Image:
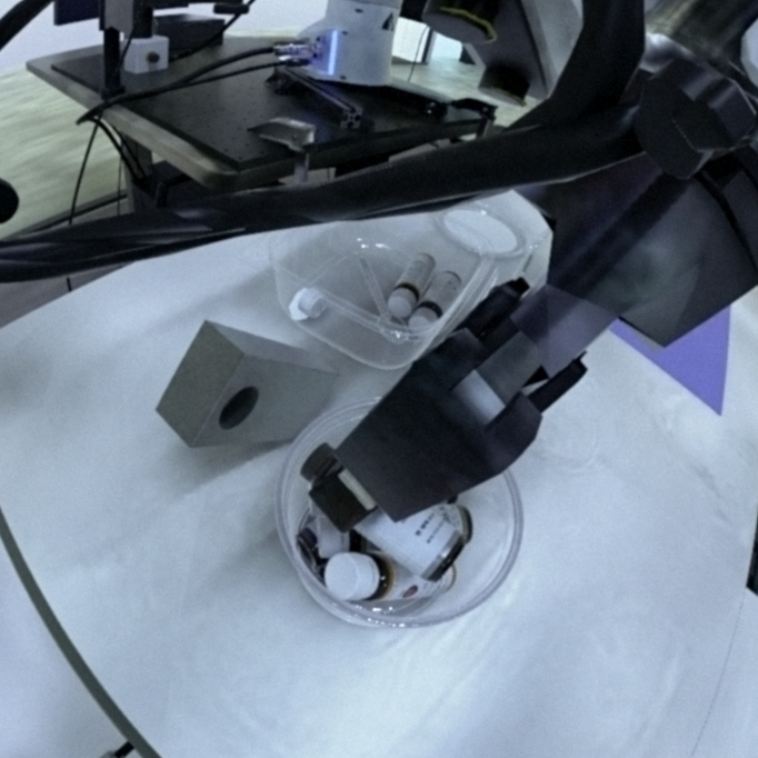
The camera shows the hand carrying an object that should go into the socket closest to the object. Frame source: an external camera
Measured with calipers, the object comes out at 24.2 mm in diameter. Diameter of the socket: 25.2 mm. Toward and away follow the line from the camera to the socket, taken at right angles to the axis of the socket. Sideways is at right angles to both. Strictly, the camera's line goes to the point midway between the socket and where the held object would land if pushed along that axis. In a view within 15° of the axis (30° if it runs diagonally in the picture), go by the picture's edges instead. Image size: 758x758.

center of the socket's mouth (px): (239,408)
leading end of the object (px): (314,459)
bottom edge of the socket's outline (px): (221,428)
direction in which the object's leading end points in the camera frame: [-0.79, -0.53, 0.30]
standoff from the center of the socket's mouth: 44.8 mm
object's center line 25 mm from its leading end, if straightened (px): (360,496)
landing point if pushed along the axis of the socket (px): (241,397)
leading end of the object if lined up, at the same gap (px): (310,469)
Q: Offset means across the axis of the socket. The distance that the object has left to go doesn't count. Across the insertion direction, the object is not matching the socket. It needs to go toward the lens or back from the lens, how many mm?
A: Back from the lens, 5.4 mm.
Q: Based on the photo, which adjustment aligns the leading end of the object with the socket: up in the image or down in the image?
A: down
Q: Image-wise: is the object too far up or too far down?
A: Too far up
